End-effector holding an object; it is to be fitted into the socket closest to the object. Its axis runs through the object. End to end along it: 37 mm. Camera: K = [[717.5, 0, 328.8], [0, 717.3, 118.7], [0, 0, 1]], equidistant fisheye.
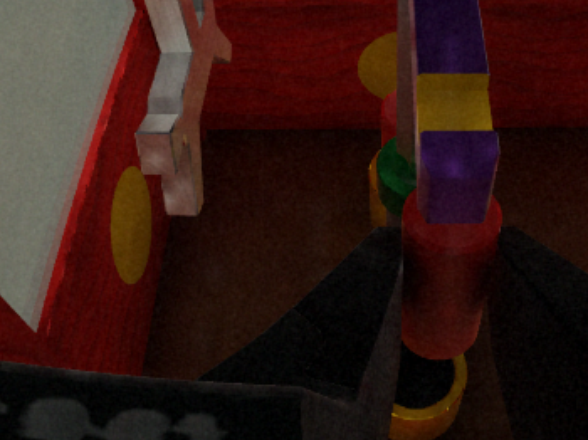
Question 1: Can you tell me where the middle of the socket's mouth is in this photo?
(415, 371)
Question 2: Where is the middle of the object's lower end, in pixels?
(437, 326)
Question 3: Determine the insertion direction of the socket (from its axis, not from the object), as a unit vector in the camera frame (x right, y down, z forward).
[0.07, 0.65, 0.76]
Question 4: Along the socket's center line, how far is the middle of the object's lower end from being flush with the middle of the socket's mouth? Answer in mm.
16.8 mm
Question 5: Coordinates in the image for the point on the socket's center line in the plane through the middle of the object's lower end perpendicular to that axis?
(419, 337)
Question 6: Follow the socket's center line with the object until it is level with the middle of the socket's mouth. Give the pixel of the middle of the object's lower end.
(432, 361)
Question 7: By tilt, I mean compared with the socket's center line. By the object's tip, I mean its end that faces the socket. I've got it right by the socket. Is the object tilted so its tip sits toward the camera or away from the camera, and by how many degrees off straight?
Tip toward the camera, 5.9°
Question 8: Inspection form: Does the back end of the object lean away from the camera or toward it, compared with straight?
The back end leans 5.9° away from the camera.
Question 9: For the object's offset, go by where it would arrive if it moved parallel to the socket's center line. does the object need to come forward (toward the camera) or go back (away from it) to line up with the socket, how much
forward, 2.5 mm
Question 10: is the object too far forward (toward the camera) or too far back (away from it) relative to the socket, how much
too far back, 2.5 mm
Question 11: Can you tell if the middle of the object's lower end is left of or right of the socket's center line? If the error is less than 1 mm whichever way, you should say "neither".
right
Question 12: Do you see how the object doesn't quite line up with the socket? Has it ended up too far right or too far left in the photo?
It's ended up too far right.
